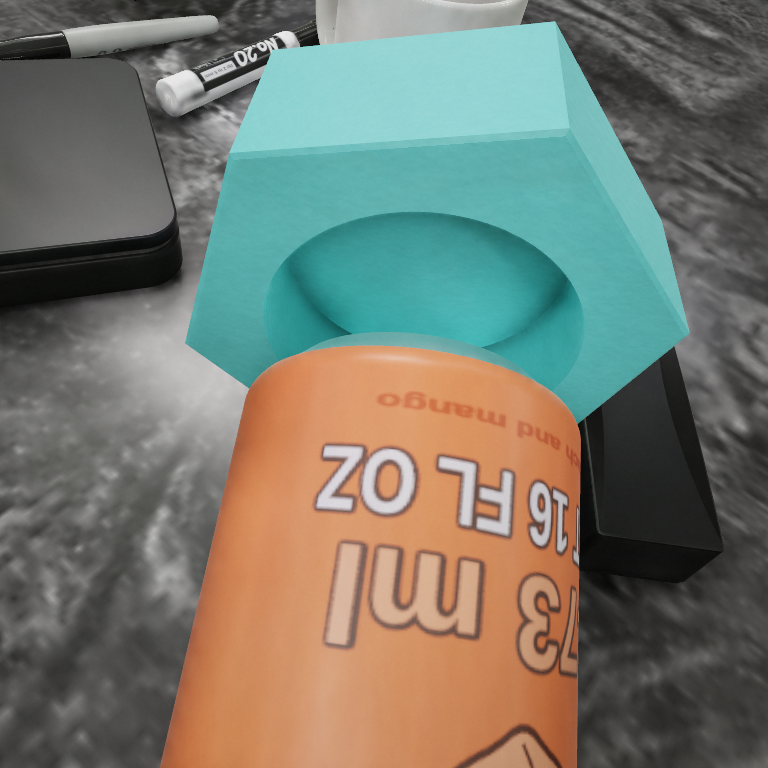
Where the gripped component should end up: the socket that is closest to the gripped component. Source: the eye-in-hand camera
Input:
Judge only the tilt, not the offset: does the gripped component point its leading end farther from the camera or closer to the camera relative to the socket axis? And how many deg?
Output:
Closer, 14°
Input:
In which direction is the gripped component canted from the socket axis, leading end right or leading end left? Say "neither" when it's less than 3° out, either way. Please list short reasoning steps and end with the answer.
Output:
Leading end at (414, 388)
50 mm back along its center line: (383, 645)
If it were straight, that would be at (393, 635)
The difference has a component of 9.4 px left
At about 5.91 px/mm, that's 9.4 / 5.91 = 1.6 mm
Its rear end leans asin(1.6 / 50) = 2° that way, so its leading end points right
=> neither
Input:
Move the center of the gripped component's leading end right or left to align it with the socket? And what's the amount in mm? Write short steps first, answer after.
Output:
Leading end at (414, 388), socket at (420, 340)
Gap along the axis ≈ 10.0 mm
Pushed straight in, it lands at (418, 351)
Its miss has a component of 1.3 px left
Scale that way ≈ 4.66 px/mm
Offset = 1.3 / 4.66 = 0.3 mm
=> Right, 0.3 mm
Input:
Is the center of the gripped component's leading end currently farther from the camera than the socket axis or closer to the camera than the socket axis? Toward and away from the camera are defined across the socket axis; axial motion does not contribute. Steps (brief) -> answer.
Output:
Leading end at (414, 388), socket at (420, 340)
Gap along the axis ≈ 10.0 mm
Pushed straight in, it lands at (418, 351)
Its miss has a component of 10.7 px farther from the camera
Scale that way ≈ 3.04 px/mm
Offset = 10.7 / 3.04 = 3.5 mm
=> Farther
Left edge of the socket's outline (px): (264, 327)
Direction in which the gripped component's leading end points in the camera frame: [0.13, -0.91, 0.39]
